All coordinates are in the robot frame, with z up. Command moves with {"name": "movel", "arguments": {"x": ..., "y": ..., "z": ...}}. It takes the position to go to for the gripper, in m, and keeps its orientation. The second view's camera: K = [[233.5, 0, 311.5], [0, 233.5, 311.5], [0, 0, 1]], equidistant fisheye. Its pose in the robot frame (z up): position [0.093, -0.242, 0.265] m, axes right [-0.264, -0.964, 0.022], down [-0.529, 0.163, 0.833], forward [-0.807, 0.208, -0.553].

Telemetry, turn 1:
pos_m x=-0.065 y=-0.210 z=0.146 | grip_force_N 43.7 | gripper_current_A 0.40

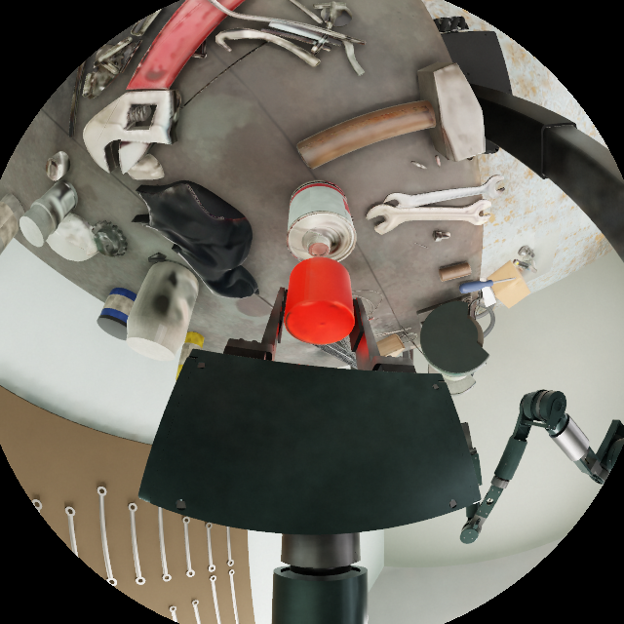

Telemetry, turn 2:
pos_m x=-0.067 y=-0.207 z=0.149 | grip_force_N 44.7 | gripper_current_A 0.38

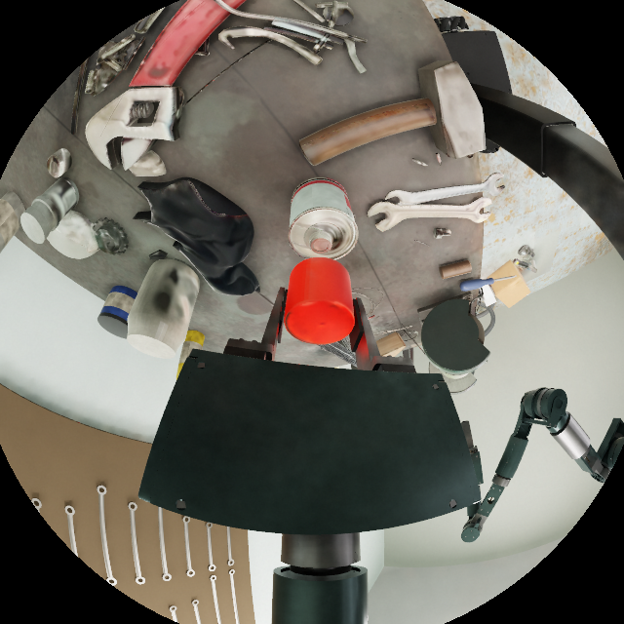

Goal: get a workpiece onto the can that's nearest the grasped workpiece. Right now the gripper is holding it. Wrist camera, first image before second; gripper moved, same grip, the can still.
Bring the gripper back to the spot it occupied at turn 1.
{"name": "movel", "arguments": {"x": -0.065, "y": -0.210, "z": 0.146}}
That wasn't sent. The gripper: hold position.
{"name": "movel", "arguments": {"x": -0.067, "y": -0.207, "z": 0.149}}
